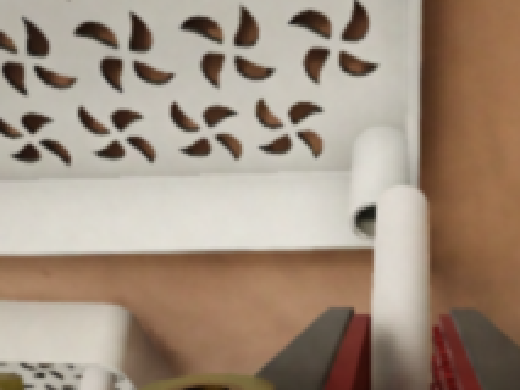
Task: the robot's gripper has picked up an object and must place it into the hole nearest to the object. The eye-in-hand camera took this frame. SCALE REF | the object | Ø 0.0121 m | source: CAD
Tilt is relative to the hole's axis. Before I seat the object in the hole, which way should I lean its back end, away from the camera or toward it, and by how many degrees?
Away from the camera, by 9 degrees.

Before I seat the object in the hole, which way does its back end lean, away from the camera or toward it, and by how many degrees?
Toward the camera, by 9 degrees.

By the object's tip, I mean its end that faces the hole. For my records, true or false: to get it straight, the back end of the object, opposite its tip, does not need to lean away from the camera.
False

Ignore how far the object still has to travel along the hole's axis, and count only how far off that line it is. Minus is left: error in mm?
5 mm

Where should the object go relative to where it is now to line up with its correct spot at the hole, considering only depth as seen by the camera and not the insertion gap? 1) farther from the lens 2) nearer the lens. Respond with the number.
1

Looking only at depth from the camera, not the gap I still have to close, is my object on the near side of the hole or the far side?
It's on the near side.
